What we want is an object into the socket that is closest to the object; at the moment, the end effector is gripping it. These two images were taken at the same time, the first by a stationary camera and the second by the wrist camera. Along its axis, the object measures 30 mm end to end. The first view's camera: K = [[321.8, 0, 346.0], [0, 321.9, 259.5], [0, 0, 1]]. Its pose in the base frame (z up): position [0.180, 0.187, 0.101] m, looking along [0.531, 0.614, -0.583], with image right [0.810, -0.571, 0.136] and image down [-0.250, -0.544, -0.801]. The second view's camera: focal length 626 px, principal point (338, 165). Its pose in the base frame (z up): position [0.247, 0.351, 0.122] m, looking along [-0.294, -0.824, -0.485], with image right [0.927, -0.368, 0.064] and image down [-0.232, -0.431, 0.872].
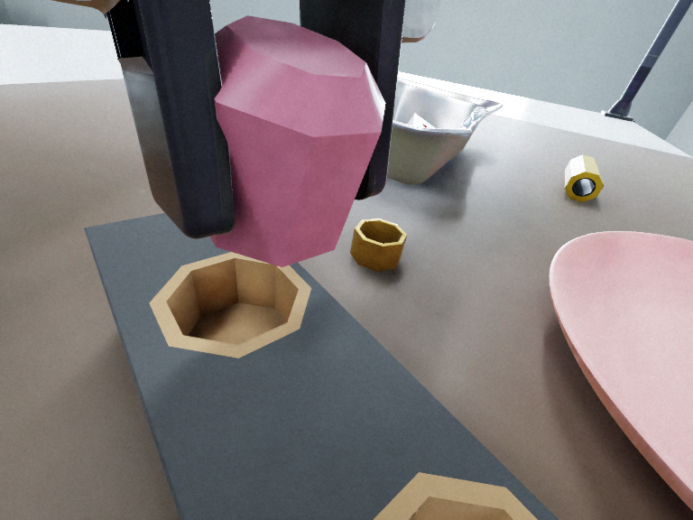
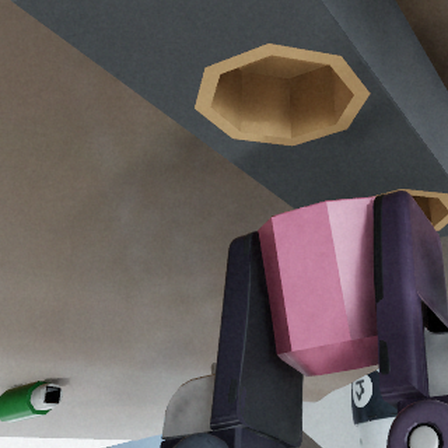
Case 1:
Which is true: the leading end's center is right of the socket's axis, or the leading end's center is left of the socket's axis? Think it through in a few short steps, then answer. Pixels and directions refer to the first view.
Leading end at (273, 210), socket at (236, 295)
Gap along the axis ≈ 26.5 mm
Pushed straight in, it lands at (272, 304)
Its miss has a component of 36.2 px right
Scale that way ≈ 4.12 px/mm
Offset = 36.2 / 4.12 = 8.8 mm
Answer: Right
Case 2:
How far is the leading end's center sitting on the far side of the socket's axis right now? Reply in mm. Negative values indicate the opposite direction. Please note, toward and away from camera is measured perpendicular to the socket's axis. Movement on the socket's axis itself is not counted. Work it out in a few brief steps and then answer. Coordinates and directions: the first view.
The first view: leading end at (273, 210), socket at (236, 295)
The second view: leading end at (329, 216), socket at (282, 101)
Let g be the gap along the axis, d the offset away from the first view's camera, and s the offset to the right in the first view
s ≈ 8.8 mm
In the first view it looks 16.2 mm out along the axis: 0.74 g + 0.67 d - 0.05 s = 16.2
In the second view it looks 23.9 mm out along the axis: 0.82 g - 0.57 d - 0.05 s = 23.9
Solving: g = 26.6 mm, d = -4.5 mm
Answer: -4.5
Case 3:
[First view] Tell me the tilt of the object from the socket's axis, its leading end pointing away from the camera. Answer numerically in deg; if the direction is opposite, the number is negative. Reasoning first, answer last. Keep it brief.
If it were straight, the object would be seen about 62° from end-on
It's seen about 50° from end-on
Its rear end leans 62 - 50 = 12° toward the camera, so its leading end points away from the camera
Answer: 12
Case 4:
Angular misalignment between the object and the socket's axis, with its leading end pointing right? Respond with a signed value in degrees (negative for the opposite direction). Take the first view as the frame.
-6
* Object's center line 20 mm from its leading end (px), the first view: (289, 115)
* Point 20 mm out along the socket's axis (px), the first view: (230, 227)
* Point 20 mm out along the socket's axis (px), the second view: (284, 181)
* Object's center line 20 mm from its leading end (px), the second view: (346, 314)
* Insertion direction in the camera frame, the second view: [-0.06, -0.87, 0.48]
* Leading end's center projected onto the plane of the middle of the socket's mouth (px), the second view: (322, 109)
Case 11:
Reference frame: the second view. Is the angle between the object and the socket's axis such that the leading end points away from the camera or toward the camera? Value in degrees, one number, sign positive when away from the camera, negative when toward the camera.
-13
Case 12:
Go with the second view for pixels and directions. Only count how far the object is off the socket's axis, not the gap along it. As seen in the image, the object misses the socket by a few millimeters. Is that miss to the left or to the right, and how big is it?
To the right, 9.0 mm
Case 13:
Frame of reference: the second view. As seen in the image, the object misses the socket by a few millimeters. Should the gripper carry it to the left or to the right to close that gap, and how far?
To the left, 9.0 mm
